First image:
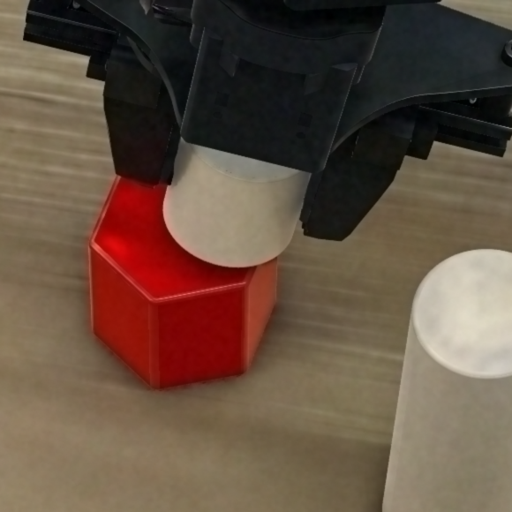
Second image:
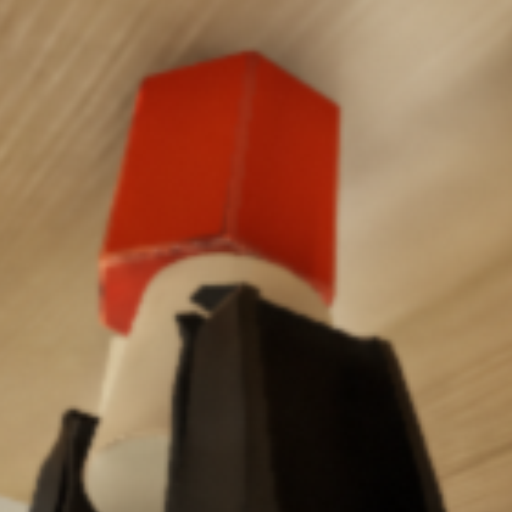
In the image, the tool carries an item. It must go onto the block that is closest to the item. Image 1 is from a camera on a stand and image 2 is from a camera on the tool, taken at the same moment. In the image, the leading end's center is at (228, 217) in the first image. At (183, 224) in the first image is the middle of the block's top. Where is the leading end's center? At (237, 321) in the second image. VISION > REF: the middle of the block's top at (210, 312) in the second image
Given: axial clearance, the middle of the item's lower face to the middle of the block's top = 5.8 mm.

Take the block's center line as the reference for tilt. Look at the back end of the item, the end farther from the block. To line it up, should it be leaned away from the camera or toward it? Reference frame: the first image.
Toward it

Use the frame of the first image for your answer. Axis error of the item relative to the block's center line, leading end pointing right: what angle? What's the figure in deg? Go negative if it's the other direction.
-10

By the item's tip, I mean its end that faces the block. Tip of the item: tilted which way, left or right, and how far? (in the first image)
10° to the left

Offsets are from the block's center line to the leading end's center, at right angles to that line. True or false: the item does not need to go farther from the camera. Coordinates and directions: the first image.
False

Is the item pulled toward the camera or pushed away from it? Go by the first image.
pulled

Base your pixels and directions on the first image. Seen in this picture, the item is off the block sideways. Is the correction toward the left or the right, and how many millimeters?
Toward the left, 9.9 mm

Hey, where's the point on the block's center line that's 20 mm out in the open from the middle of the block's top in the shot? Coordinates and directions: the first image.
(182, 175)

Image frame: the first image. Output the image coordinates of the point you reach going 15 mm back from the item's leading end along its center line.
(240, 172)

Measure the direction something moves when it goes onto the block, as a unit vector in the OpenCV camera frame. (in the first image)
[0.07, 0.47, 0.88]

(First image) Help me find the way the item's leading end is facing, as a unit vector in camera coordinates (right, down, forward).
[-0.10, 0.59, 0.80]

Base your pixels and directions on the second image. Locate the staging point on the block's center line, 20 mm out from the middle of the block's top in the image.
(194, 437)

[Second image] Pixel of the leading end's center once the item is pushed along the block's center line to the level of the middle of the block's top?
(241, 287)

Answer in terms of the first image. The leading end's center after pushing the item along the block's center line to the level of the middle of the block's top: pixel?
(228, 231)
